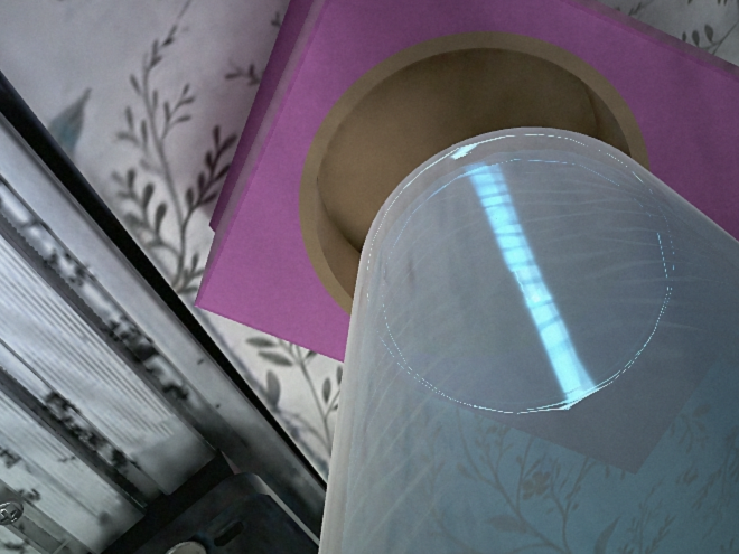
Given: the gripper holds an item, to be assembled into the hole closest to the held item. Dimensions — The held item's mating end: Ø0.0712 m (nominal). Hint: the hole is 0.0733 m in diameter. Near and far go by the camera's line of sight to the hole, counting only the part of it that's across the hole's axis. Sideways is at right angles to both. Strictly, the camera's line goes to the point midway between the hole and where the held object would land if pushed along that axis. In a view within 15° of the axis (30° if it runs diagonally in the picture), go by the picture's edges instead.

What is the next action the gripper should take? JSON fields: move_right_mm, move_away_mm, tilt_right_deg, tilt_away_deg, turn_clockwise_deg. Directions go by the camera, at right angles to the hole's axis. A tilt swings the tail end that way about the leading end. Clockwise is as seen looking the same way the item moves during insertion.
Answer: {"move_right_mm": -3.3, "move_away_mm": -8.0, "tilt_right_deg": 0, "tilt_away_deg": 1, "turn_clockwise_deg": 0}
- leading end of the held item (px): [518, 280]
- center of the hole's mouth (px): [473, 206]
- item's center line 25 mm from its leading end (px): [541, 338]
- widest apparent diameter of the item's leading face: 327 px
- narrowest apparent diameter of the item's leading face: 287 px
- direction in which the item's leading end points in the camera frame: [0.03, -0.38, 0.92]
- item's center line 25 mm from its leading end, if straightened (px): [543, 340]
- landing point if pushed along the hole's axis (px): [498, 230]
